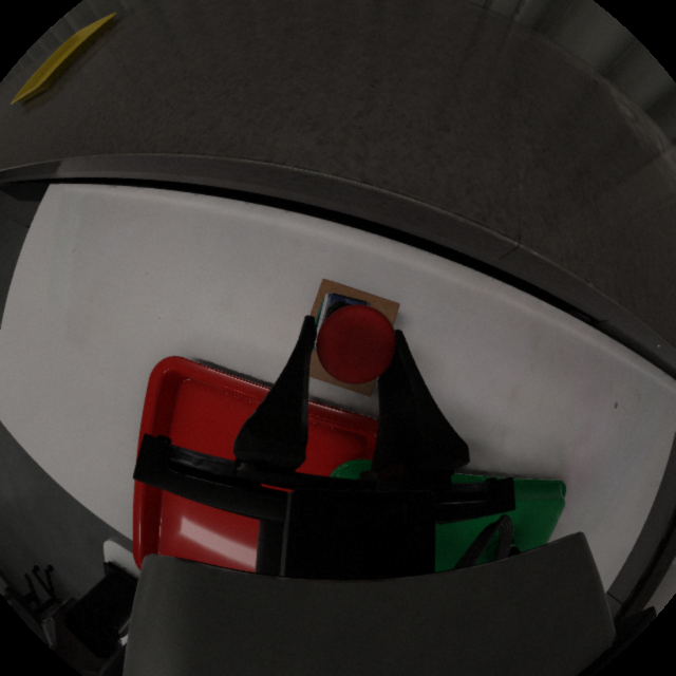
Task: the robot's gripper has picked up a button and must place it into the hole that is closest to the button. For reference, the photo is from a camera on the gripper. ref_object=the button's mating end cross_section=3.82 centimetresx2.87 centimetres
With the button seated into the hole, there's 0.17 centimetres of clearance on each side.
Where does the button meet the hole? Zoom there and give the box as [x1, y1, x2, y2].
[240, 220, 430, 410]
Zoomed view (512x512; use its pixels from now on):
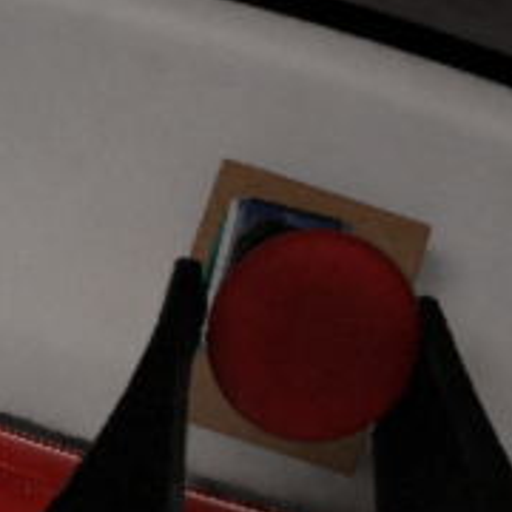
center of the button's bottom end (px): (268, 275)
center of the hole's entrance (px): (256, 290)
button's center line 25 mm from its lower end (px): (281, 292)
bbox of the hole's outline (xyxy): [184, 211, 326, 371]
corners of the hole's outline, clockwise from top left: (228, 211), (326, 243), (284, 371), (184, 338)
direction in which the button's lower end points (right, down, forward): [-0.12, -0.21, 0.97]
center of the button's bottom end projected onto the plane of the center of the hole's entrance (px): (267, 292)
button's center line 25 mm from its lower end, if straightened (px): (268, 260)

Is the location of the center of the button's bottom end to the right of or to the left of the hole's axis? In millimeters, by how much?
3.6 mm right

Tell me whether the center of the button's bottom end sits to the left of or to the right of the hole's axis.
right

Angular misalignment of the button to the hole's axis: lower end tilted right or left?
left

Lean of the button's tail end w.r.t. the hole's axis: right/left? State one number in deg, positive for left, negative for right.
-7

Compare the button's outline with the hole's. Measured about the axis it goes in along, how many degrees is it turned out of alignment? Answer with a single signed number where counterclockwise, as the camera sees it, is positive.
+5 degrees

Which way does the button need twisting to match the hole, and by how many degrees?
Clockwise, 5°

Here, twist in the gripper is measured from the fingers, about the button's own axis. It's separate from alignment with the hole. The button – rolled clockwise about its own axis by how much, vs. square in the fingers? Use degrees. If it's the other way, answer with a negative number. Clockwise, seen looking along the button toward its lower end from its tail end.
3

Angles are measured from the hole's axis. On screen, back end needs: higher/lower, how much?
Higher, 17°
